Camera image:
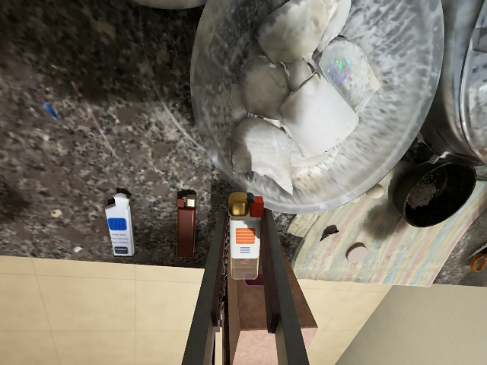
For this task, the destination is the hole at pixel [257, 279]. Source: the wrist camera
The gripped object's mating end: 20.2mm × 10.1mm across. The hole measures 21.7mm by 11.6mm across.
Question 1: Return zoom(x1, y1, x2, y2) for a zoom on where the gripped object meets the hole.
zoom(170, 220, 310, 360)
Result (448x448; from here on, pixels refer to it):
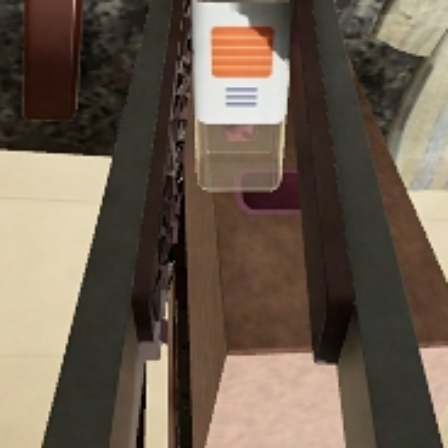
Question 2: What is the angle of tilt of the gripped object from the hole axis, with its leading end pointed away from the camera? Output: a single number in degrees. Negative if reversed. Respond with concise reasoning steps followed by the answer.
Leading end at [238, 176]
50 mm back along its center line: [242, 17]
If it were straight, that would be at [274, 3]
The difference has a component of 19.3 px toward the camera
At about 2.77 px/mm, that's 19.3 / 2.77 = 7.0 mm
Its back end leans asin(7.0 / 50) = 8° that way, so its leading end points away from the camera
Answer: 8
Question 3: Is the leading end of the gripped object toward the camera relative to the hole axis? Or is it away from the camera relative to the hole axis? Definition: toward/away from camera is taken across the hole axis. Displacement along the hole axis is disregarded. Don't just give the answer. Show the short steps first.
Leading end at [238, 176], hole at [280, 190]
Gap along the axis ≈ 15.5 mm
Pushed straight in, it lands at [229, 220]
Its miss has a component of 44.4 px toward the camera
Scale that way ≈ 3.35 px/mm
Offset = 44.4 / 3.35 = 13.3 mm
Answer: toward
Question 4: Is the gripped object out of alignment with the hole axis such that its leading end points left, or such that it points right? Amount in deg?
6° right
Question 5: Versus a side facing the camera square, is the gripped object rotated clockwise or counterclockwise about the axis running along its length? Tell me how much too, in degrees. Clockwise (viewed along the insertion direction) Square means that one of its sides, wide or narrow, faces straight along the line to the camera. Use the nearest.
2° counterclockwise
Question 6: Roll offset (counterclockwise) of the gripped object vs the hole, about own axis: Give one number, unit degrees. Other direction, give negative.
-6
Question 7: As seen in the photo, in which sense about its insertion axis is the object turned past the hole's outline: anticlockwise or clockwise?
clockwise
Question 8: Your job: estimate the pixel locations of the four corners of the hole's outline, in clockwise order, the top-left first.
[238, 171], [313, 172], [324, 210], [244, 210]
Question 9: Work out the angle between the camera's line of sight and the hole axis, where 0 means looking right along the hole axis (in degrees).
41
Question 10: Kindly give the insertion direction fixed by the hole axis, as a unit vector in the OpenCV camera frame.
[-0.15, 0.92, 0.36]
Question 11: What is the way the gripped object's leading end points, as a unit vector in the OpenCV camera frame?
[-0.01, 0.88, 0.47]
